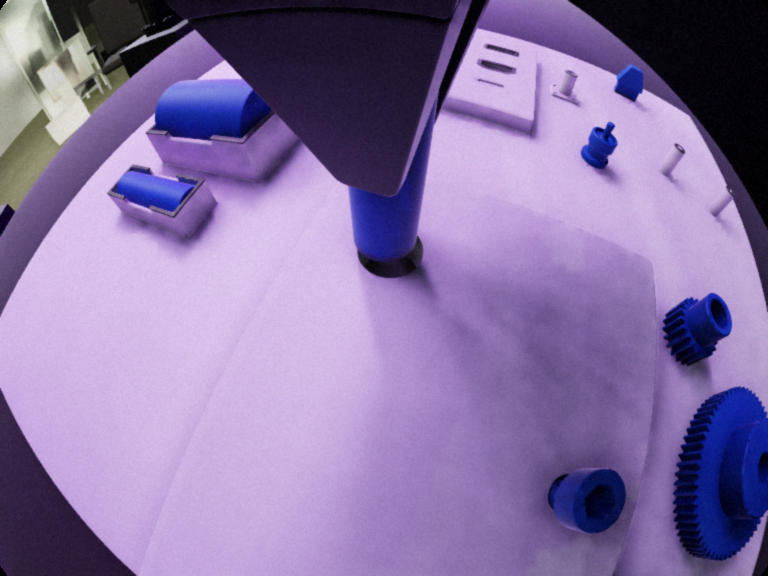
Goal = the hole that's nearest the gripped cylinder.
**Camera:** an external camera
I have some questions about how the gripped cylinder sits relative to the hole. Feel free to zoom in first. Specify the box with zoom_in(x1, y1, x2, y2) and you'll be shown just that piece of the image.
zoom_in(310, 150, 450, 290)
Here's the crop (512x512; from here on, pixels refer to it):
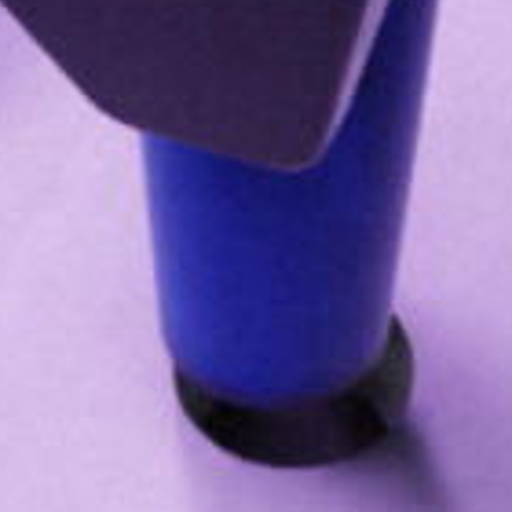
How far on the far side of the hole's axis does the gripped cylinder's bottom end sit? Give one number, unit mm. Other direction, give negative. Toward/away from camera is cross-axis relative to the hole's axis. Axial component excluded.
2.5
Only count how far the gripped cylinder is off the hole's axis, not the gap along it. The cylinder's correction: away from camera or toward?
Toward the camera.
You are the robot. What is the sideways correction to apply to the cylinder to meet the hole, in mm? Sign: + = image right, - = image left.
+1.4 mm
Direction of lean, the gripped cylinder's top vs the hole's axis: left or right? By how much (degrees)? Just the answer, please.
Right, 1°
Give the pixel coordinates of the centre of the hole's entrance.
[294, 363]
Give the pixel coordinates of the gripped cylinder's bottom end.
[273, 316]
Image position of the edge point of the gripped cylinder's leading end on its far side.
[274, 230]
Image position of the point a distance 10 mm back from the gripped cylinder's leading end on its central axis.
[276, 222]
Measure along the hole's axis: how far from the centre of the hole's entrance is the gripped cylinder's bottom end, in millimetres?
2.2 mm
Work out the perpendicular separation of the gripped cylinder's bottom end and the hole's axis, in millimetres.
2.8 mm
